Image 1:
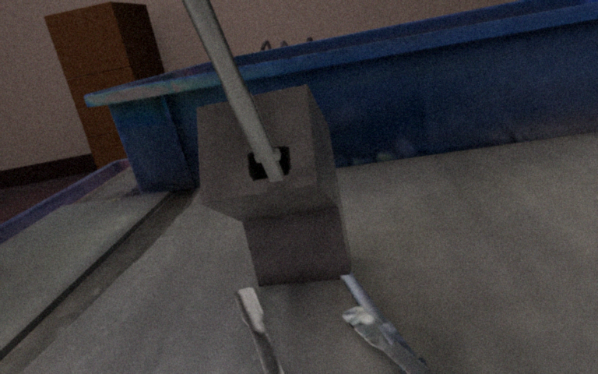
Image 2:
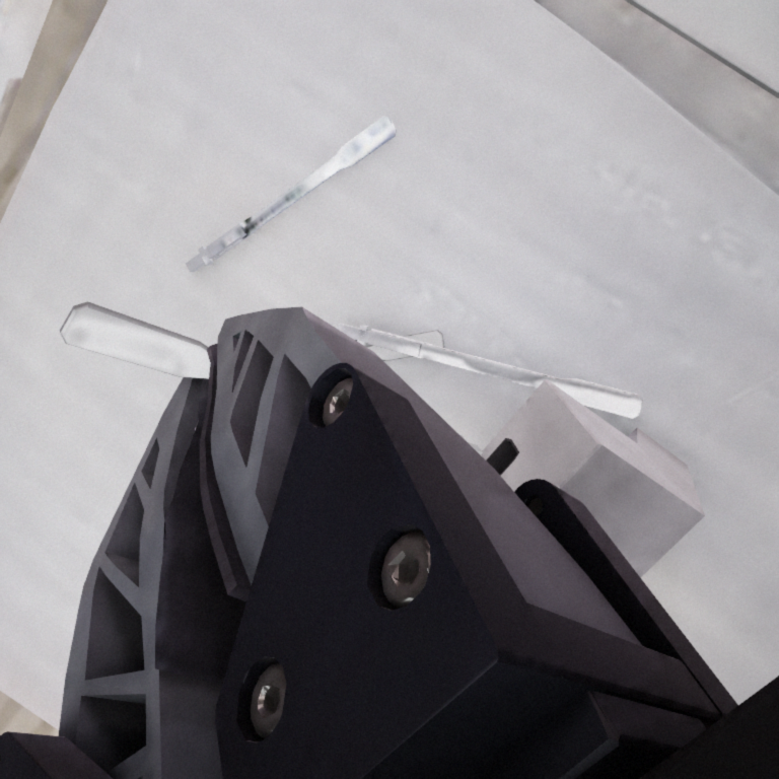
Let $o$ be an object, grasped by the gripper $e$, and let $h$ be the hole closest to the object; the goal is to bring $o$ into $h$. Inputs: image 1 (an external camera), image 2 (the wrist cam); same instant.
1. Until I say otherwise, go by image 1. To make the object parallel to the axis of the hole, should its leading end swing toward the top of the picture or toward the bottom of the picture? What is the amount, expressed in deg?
up, 24°

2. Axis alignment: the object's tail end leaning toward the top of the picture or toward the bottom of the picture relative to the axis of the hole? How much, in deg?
up, 24°

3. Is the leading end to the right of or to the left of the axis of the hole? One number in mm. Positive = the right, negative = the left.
3.4

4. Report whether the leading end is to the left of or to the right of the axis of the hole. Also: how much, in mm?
right, 3.4 mm

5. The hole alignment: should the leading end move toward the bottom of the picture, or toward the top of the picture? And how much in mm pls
up, 5.5 mm

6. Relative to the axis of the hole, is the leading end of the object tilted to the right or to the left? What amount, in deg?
right, 1°

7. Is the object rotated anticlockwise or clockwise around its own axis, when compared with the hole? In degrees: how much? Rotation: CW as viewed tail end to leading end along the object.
clockwise, 2°
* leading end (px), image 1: (277, 177)
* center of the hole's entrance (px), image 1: (269, 163)
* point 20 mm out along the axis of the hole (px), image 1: (245, 141)
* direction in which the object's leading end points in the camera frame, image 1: [0.24, 0.60, 0.77]
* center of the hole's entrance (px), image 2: (497, 463)
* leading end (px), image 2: (475, 454)
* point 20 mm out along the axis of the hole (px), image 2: (436, 425)
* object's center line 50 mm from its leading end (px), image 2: (332, 408)
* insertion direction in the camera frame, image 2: [0.79, 0.49, 0.37]
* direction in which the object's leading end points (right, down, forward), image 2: [0.68, 0.26, 0.69]
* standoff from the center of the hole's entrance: 2.9 mm
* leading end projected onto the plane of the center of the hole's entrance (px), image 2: (483, 459)
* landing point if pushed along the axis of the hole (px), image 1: (279, 180)
